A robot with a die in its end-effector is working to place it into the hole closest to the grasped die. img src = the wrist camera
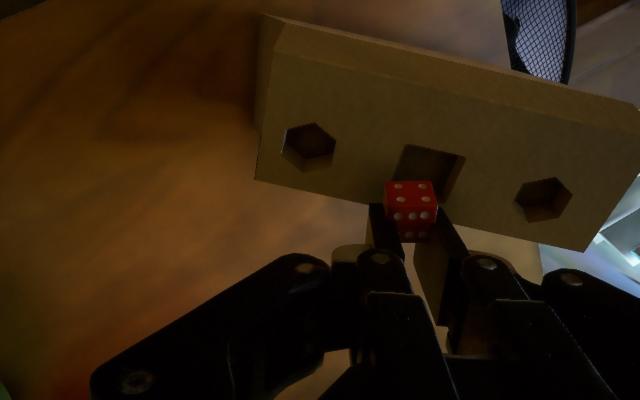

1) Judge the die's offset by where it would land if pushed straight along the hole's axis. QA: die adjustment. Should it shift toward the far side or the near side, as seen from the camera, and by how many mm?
Near side, 3.2 mm
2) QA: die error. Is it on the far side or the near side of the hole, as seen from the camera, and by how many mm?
Far side, 3.2 mm
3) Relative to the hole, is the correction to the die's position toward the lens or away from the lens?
Toward the lens
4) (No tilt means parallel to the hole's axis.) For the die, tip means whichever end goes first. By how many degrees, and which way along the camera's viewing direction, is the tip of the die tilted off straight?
2.5° away from the camera
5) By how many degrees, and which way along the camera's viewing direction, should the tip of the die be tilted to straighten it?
2.5° toward the camera
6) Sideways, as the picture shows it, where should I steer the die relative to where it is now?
Further right
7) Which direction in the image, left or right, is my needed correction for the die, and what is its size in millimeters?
Right, 7.1 mm
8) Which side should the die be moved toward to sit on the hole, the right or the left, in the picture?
right
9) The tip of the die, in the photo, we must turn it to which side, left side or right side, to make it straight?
right
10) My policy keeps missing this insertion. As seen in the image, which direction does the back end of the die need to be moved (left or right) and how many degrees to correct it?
Left, 6.4 degrees
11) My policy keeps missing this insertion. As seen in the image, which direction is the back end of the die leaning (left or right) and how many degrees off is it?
Right, 6.4 degrees
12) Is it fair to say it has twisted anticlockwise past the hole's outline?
Yes
